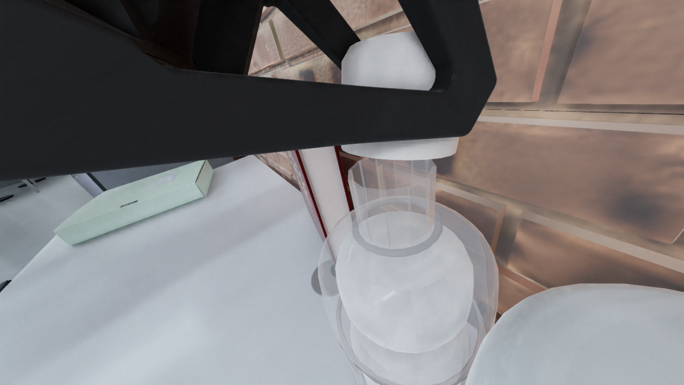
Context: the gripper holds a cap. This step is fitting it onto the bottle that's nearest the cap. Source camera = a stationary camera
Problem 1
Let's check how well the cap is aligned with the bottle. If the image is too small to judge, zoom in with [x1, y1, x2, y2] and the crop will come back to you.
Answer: [320, 50, 520, 250]
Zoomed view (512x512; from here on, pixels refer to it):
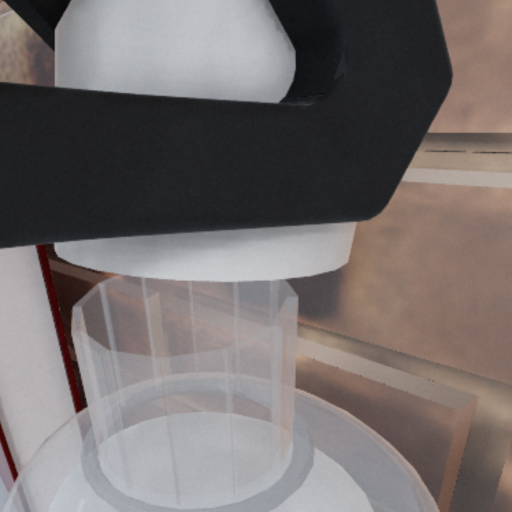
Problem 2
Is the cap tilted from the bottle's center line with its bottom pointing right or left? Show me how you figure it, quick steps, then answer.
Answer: Bottom at [193, 248]
20 mm back along its center line: [207, 83]
If it were straight, that would be at [181, 87]
The difference has a component of 28.6 px right
At about 8.83 px/mm, that's 28.6 / 8.83 = 3.2 mm
Its top leans asin(3.2 / 20) = 9° that way, so its bottom points left
Final answer: left
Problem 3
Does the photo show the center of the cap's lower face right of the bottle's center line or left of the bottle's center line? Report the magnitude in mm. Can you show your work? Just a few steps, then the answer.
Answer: Bottom at [193, 248], bottle at [176, 301]
Gap along the axis ≈ 8.1 mm
Pushed straight on, it lands at [197, 301]
Its miss has a component of 21.1 px right
Scale that way ≈ 7.07 px/mm
Offset = 21.1 / 7.07 = 3.0 mm
Final answer: 3.0 mm right
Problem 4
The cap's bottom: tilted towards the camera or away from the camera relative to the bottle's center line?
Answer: towards
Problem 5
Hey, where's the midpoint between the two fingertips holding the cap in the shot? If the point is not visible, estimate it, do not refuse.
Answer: [271, 162]
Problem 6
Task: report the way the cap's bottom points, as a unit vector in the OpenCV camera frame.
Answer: [0.01, 0.92, 0.40]
